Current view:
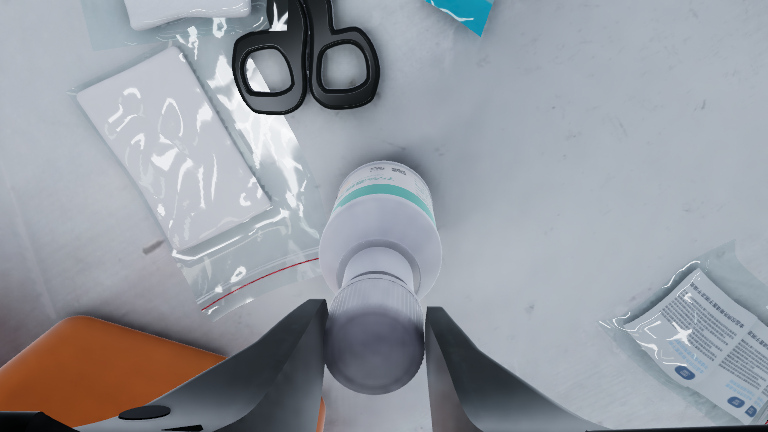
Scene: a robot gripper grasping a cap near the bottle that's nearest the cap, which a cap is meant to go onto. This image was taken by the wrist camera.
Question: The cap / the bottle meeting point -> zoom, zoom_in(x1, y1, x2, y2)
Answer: zoom_in(280, 230, 450, 400)
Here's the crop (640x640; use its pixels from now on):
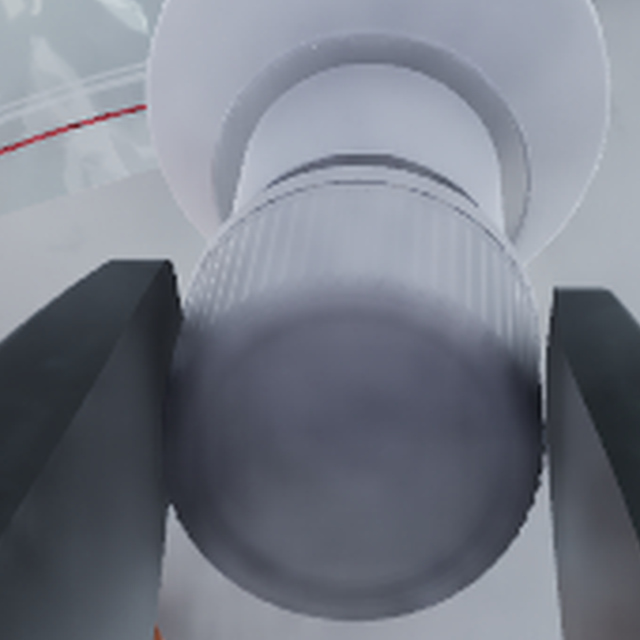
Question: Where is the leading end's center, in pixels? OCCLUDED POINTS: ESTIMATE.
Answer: (361, 330)
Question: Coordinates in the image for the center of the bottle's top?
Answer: (363, 282)
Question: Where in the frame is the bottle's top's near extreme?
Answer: (373, 151)
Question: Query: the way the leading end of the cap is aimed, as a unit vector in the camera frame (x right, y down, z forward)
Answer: [0.03, -0.26, 0.97]
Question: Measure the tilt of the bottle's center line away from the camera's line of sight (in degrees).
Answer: 28°
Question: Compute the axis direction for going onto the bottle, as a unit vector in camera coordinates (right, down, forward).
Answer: [0.02, -0.32, 0.95]
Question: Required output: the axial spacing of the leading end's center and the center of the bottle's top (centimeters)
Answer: 0.3 cm
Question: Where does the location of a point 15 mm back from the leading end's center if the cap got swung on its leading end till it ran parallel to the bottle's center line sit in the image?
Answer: (353, 435)
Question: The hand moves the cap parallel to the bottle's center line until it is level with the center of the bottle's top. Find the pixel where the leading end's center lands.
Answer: (362, 311)
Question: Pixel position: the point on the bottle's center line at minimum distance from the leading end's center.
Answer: (362, 301)
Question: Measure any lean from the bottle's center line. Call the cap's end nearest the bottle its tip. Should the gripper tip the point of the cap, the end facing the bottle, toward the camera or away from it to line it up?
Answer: Toward the camera
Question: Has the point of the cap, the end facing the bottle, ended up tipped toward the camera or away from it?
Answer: Away from it
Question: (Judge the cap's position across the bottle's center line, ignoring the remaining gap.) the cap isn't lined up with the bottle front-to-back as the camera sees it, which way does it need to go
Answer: forward, toward the camera
